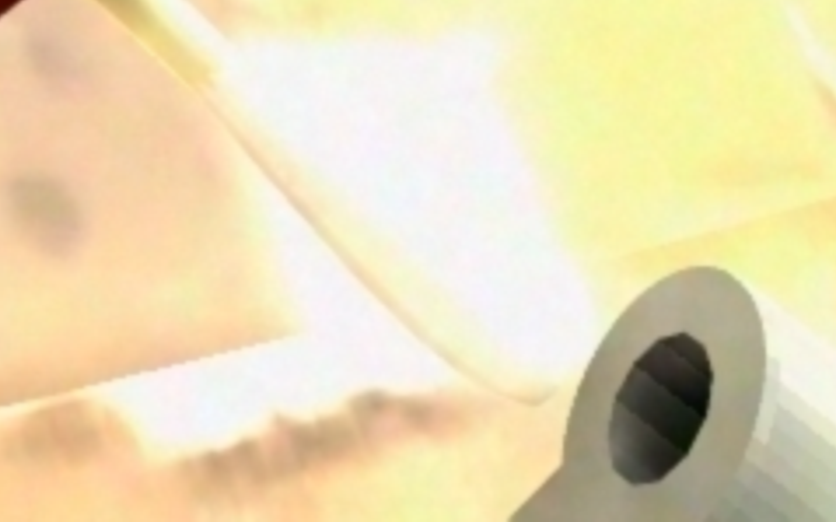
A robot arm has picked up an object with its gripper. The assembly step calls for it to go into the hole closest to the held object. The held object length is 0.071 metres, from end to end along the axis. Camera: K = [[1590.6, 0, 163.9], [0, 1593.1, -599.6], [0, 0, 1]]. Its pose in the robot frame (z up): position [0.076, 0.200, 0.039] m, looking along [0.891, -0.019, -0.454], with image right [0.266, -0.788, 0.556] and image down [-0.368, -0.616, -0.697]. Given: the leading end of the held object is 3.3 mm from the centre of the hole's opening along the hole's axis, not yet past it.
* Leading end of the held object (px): [552, 385]
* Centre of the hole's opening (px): [659, 407]
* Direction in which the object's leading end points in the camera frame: [0.66, 0.71, 0.24]
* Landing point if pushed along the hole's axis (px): [612, 431]

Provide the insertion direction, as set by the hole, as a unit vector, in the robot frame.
[0.00, -1.00, 0.00]

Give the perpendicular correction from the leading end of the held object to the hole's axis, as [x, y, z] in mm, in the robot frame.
[-0.1, 0.0, 2.8]

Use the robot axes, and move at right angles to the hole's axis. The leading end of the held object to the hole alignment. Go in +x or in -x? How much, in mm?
-x, 0.1 mm

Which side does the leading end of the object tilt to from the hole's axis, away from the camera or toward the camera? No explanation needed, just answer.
Away

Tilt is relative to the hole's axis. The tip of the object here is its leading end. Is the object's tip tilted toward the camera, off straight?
No.

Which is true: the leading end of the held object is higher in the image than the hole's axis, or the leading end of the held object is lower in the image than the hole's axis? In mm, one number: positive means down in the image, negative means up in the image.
1.9

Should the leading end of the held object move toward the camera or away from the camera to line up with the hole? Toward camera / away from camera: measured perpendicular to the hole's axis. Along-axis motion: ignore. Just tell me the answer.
Toward

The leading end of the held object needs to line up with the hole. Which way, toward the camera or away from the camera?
Toward
